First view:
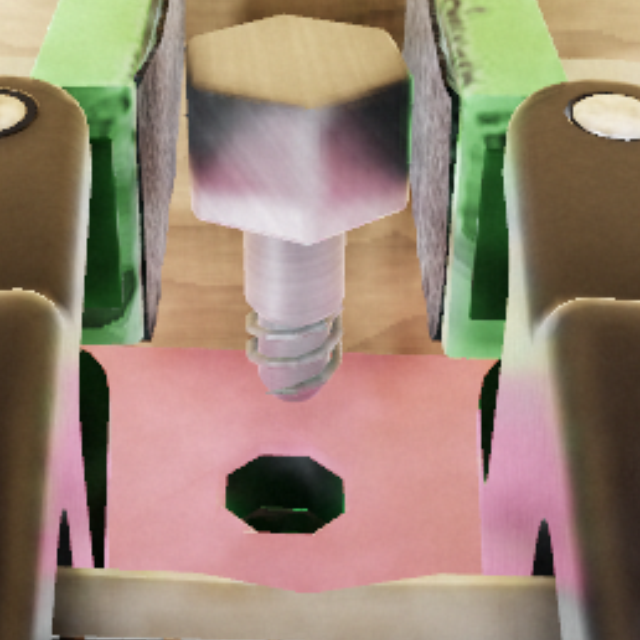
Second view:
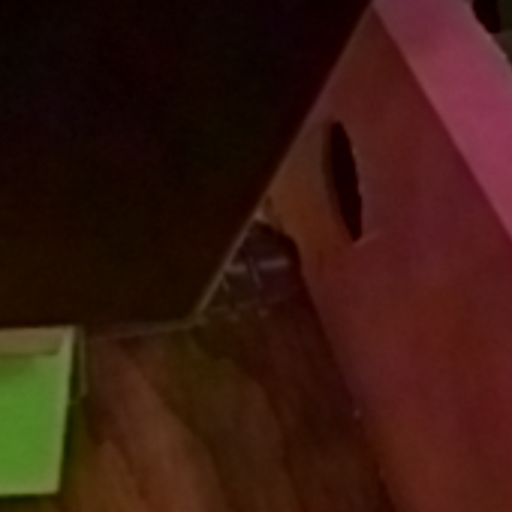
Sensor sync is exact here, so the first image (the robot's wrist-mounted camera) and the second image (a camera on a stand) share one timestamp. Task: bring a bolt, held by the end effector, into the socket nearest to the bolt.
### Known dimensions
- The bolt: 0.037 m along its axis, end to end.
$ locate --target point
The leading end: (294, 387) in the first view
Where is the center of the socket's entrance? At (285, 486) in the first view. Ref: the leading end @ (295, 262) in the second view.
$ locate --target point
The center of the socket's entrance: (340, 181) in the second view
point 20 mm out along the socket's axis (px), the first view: (290, 301)
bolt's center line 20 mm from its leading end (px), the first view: (294, 216)
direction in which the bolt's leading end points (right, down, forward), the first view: [0.01, 0.93, 0.36]
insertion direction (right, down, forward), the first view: [-0.01, 0.95, 0.31]
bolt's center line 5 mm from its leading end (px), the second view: (247, 268)
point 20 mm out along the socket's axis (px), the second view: (136, 215)
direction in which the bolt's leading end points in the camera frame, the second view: [0.99, -0.12, 0.05]
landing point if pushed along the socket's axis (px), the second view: (336, 254)
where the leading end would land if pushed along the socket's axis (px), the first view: (293, 423)

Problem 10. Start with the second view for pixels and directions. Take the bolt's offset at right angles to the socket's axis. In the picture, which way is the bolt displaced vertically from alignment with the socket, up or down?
Down

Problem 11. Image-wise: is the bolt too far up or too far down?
Too far down

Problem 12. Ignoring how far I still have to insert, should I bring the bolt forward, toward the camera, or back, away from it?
I should bring it forward.

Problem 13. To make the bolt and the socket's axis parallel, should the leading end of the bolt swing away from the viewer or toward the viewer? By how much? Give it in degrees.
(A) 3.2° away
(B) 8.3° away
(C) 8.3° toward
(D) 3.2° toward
D

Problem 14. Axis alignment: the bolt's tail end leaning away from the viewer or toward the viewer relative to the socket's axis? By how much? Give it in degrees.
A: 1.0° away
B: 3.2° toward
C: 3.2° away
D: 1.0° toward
B

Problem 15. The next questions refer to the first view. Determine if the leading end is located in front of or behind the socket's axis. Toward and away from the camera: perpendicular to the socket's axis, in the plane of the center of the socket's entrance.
behind

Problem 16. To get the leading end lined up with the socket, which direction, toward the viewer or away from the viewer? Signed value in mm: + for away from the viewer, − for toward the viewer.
-9.9
